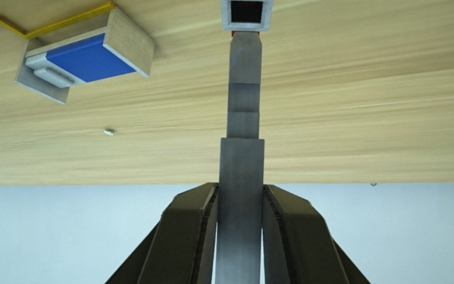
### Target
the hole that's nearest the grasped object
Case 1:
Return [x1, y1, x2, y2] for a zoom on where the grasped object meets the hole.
[150, 0, 330, 180]
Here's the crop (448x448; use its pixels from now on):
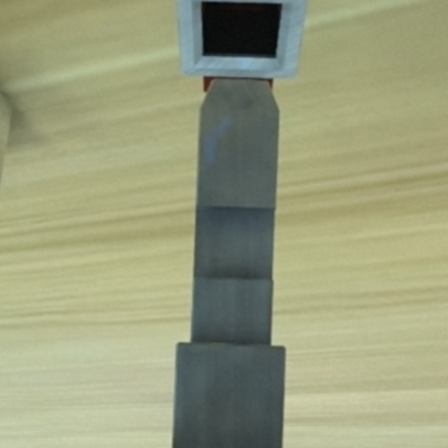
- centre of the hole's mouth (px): [240, 37]
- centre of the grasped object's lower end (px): [239, 88]
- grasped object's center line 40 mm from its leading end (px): [226, 429]
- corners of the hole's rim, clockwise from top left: [196, 4], [286, 6], [279, 67], [198, 64]
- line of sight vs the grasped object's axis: 68.7°
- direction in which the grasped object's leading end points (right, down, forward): [0.04, -1.00, 0.03]
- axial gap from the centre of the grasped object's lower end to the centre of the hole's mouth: 7 mm
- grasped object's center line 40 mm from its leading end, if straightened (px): [222, 421]
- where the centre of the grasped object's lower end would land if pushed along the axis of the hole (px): [241, 37]
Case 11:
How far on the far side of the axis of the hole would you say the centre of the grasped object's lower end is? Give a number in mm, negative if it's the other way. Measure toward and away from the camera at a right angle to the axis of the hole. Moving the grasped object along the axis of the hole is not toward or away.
0
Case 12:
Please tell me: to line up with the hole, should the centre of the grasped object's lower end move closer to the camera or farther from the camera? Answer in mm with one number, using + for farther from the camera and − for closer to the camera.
0
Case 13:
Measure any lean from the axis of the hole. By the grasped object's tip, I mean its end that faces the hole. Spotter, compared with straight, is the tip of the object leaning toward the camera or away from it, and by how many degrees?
Toward the camera, 16.0°
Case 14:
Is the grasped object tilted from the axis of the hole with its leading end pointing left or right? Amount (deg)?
left, 0.7°
